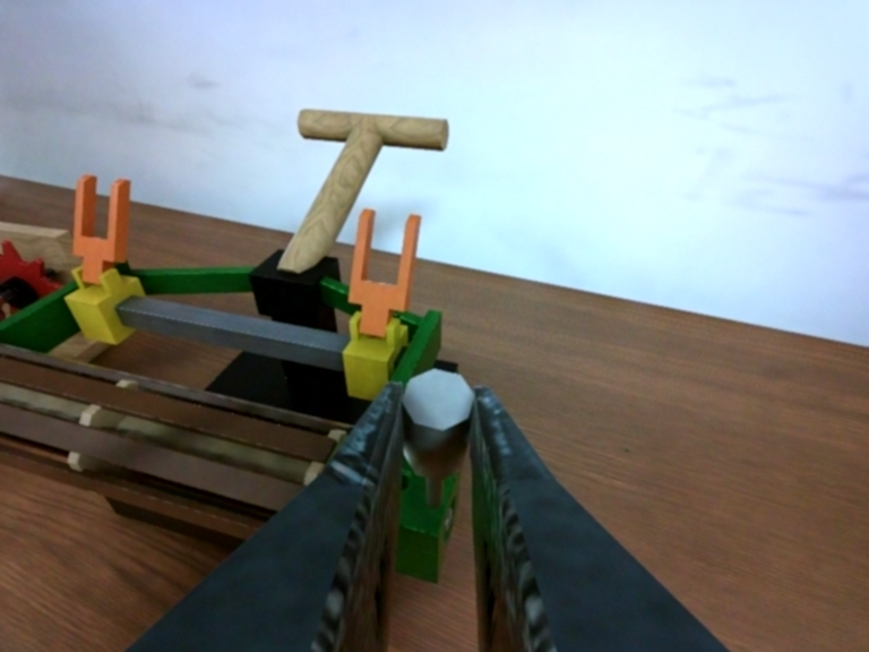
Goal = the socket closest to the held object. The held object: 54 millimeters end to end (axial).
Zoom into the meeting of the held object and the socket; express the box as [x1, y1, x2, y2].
[350, 420, 520, 590]
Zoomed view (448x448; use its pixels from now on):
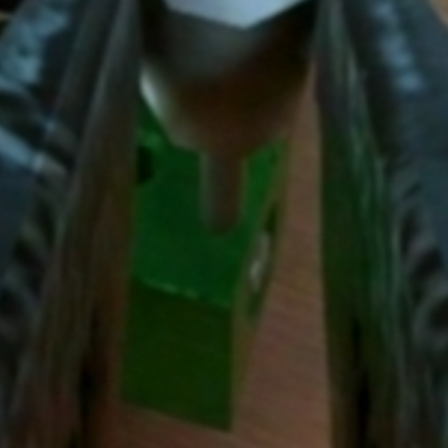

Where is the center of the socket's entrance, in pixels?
(132, 158)

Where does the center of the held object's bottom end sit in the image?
(221, 230)

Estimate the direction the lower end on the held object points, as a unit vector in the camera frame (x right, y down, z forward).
[-0.02, 0.69, 0.72]

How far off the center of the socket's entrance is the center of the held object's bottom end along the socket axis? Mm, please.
1.5 mm

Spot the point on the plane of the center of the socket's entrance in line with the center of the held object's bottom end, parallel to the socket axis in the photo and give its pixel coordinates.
(220, 238)

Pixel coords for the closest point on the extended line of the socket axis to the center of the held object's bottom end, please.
(132, 150)

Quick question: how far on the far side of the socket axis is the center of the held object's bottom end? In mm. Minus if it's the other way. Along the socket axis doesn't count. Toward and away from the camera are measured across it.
-10.6

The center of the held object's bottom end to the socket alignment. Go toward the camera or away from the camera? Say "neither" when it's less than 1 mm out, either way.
away

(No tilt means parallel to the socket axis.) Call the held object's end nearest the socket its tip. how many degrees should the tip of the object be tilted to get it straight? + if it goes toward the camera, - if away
+10°

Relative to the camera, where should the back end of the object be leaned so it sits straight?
Away from the camera
